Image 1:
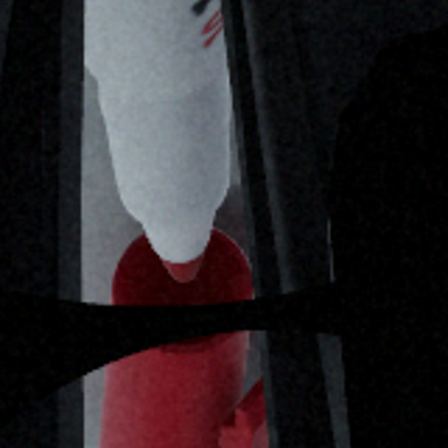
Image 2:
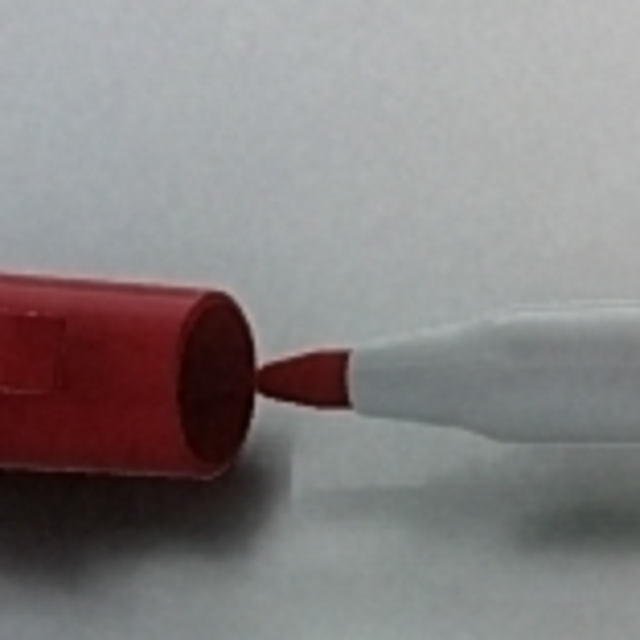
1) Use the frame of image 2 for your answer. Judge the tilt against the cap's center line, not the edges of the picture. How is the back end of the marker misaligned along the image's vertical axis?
Tilted up

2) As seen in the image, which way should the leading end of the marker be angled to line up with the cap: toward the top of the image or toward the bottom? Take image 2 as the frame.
top

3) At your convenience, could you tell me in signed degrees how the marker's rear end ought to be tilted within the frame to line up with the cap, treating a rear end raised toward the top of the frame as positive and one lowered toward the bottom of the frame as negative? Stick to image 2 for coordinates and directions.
-5°

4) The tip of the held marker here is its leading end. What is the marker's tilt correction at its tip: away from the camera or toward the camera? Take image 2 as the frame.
The tip needs 3° away from the camera.

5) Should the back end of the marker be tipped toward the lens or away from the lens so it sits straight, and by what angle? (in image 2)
Toward the lens, 3°
